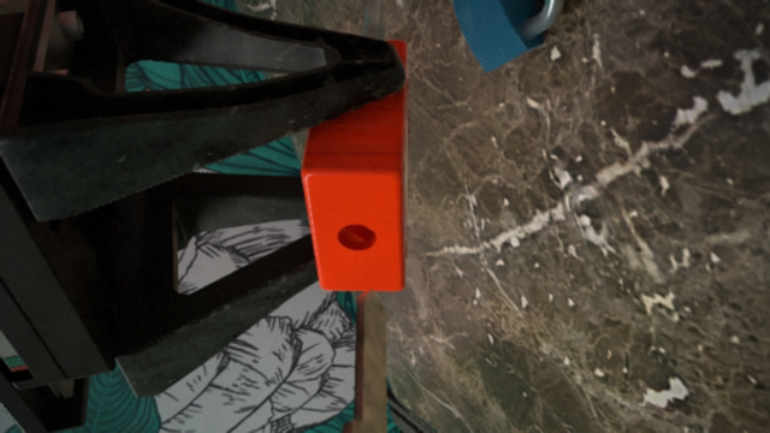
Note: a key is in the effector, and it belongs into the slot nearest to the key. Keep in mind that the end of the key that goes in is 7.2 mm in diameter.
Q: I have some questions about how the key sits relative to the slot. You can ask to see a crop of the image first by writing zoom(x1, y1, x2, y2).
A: zoom(240, 123, 550, 433)
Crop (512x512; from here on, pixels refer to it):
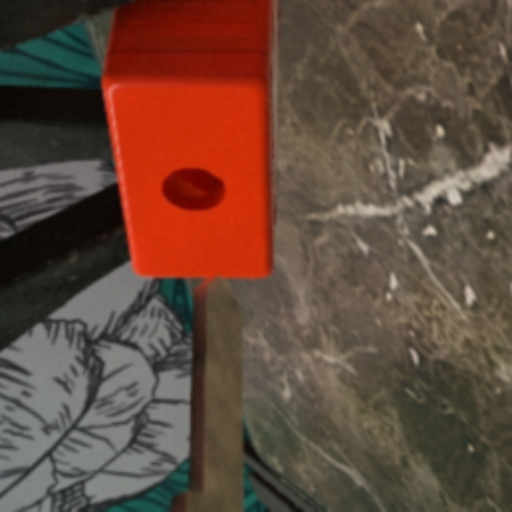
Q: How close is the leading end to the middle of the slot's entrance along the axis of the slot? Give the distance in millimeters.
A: 14.5 mm
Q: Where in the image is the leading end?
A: (217, 281)
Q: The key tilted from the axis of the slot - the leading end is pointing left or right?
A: left
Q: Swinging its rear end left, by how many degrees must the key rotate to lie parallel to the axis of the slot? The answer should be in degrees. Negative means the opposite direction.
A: 3
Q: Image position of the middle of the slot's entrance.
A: (193, 189)
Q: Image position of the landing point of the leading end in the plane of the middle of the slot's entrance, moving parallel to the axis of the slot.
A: (224, 191)
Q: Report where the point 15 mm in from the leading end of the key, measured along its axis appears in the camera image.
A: (216, 390)
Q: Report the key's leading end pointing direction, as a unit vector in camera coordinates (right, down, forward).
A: [0.00, -0.75, 0.66]
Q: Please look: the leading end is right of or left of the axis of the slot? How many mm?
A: 3.9 mm right
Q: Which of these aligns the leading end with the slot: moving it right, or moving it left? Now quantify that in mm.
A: 3.9 mm left
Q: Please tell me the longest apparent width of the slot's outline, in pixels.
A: 65
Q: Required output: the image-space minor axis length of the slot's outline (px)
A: 43
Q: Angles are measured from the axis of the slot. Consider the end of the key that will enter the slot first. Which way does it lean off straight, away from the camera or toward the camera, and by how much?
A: Toward the camera, 2°
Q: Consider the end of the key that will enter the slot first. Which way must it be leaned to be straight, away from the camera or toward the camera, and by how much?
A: Away from the camera, 2°
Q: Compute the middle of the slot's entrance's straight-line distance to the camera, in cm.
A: 15.3 cm
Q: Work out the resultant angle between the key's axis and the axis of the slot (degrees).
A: 3
